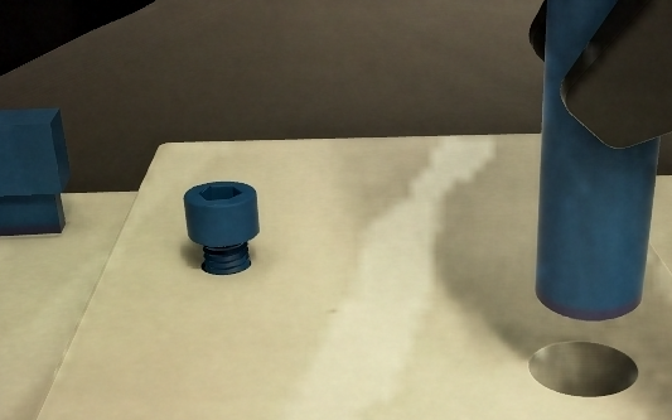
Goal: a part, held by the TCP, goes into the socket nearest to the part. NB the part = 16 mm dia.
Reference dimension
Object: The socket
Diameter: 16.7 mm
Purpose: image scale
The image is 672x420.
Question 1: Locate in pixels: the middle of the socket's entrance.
(583, 367)
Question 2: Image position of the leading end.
(588, 293)
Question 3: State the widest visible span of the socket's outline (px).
108 px
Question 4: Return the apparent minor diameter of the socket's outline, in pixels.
54 px
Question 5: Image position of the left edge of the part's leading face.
(534, 289)
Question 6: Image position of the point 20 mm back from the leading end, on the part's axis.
(597, 172)
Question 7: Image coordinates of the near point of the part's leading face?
(586, 323)
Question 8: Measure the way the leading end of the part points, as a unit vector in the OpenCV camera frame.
[0.00, 0.83, 0.55]
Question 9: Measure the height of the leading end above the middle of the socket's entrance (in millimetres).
13 mm
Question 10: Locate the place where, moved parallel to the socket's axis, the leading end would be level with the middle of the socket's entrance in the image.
(582, 368)
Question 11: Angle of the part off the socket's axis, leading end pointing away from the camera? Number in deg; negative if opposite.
+6.6
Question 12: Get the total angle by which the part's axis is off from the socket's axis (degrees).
6.6 degrees
